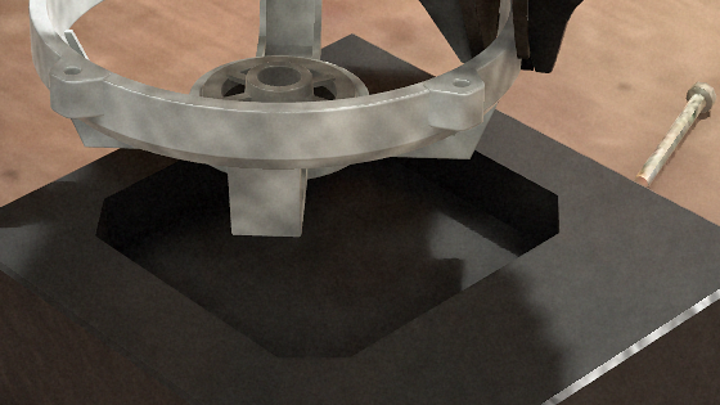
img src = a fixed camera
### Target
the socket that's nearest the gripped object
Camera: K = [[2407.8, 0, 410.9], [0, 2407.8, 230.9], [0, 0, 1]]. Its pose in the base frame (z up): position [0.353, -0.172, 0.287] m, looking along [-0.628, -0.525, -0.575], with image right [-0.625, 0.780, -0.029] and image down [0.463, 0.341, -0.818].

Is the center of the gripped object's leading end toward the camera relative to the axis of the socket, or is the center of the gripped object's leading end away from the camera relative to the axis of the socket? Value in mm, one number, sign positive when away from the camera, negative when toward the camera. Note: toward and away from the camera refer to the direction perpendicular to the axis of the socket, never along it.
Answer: 10.4
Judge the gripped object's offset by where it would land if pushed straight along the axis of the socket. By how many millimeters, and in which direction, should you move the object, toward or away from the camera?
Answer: 10.4 mm toward the camera
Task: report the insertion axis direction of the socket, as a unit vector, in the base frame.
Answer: [0.00, 0.00, -1.00]
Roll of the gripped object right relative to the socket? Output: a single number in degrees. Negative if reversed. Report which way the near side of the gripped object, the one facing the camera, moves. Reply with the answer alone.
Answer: 1
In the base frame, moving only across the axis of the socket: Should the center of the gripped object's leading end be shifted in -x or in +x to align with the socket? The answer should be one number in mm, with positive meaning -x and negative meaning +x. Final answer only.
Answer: -2.2
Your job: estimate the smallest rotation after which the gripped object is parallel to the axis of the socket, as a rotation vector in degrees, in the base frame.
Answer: [0, 5, 0]
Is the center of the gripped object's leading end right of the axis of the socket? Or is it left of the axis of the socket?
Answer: Left
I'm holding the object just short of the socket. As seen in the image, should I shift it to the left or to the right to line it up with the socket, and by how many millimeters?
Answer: To the right, 8.1 mm
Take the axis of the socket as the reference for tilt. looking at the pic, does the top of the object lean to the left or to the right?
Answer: right
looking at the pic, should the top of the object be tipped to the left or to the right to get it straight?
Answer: left
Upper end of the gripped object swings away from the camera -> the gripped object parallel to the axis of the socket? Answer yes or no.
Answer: No
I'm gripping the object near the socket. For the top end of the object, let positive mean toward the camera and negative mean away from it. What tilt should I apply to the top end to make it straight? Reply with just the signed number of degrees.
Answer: 4
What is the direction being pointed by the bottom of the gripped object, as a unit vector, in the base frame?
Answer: [0.10, 0.00, -1.00]
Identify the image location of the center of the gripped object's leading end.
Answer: x=279, y=138
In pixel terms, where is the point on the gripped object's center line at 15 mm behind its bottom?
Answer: x=279, y=65
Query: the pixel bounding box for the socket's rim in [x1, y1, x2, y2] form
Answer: [67, 78, 591, 380]
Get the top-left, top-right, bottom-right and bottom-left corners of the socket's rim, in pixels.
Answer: x=67, y=217, x=342, y=78, x=591, y=213, x=311, y=380
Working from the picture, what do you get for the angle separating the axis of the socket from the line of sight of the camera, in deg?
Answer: 55°
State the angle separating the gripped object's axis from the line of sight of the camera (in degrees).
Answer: 62°
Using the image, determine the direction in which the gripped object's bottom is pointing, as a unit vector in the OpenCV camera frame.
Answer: [-0.03, 0.86, 0.51]
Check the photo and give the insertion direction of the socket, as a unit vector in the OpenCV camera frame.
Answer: [0.03, 0.82, 0.57]
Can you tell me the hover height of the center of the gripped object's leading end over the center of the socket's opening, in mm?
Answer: 10.8 mm
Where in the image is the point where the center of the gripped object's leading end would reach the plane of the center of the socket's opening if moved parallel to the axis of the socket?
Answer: x=282, y=186
